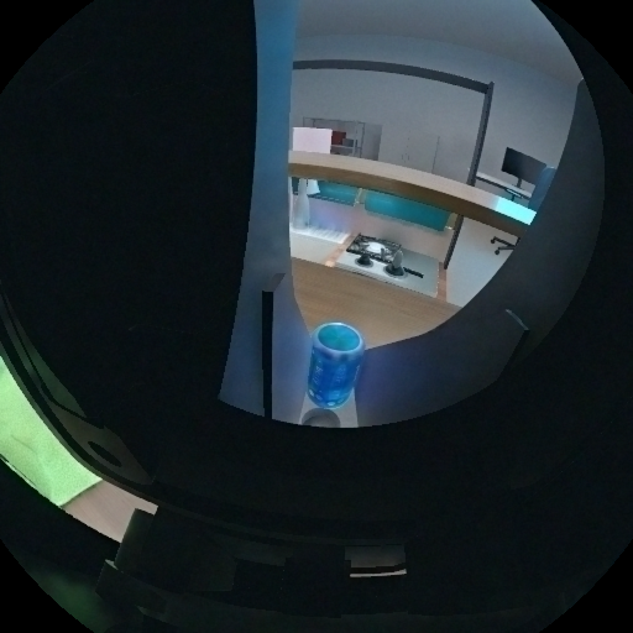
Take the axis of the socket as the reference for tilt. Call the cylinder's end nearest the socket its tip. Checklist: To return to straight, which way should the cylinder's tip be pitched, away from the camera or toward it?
The tip should be pitched 4° away from the camera.
